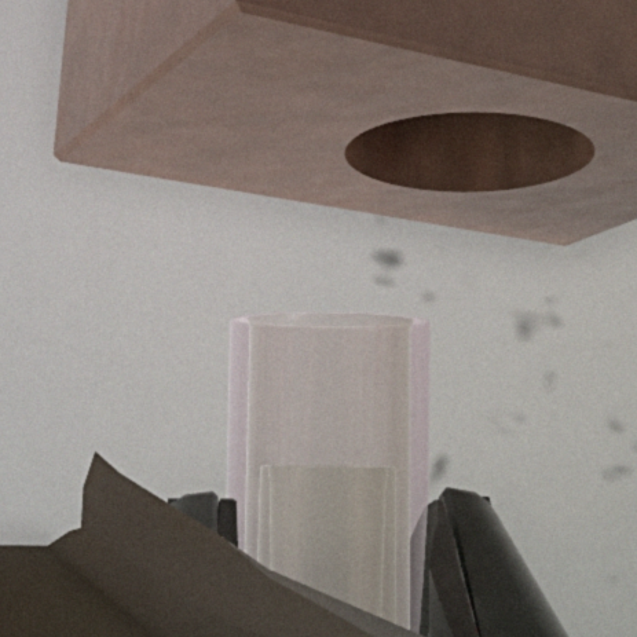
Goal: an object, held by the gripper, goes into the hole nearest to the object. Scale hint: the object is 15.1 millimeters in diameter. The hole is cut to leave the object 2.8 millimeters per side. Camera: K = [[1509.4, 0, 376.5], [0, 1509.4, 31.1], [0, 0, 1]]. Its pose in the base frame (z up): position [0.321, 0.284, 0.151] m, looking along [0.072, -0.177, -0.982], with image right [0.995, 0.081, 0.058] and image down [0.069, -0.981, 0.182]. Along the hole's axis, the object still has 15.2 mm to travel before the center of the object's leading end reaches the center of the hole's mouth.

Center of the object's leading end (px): (330, 320)
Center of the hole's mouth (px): (469, 155)
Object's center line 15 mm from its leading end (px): (327, 528)
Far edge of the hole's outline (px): (464, 192)
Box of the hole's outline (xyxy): [344, 112, 594, 192]
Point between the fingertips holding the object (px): (326, 561)
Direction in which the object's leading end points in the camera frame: [0.01, -0.97, 0.26]
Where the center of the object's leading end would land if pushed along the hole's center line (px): (334, 129)
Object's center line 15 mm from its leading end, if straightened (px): (326, 528)
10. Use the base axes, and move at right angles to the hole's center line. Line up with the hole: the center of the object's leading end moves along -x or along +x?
+x
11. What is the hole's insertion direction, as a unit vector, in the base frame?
[-0.03, 0.83, -0.55]
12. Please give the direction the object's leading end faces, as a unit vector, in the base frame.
[-0.04, 0.90, -0.43]
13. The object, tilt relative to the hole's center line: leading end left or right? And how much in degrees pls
0 degrees
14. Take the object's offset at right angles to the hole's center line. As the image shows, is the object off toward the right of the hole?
No
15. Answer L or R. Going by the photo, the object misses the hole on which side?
L
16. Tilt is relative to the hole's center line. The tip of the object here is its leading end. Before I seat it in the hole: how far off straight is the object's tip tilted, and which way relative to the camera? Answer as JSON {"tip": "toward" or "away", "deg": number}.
{"tip": "toward", "deg": 8}
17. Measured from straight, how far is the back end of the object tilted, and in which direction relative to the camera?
8°, away from the camera
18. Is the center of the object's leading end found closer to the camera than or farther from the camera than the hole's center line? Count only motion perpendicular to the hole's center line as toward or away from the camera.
Closer
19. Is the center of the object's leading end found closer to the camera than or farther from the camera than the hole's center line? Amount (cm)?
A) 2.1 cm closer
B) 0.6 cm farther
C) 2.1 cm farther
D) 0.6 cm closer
D
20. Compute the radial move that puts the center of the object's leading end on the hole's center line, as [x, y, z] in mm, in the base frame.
[11.6, -2.5, -4.4]
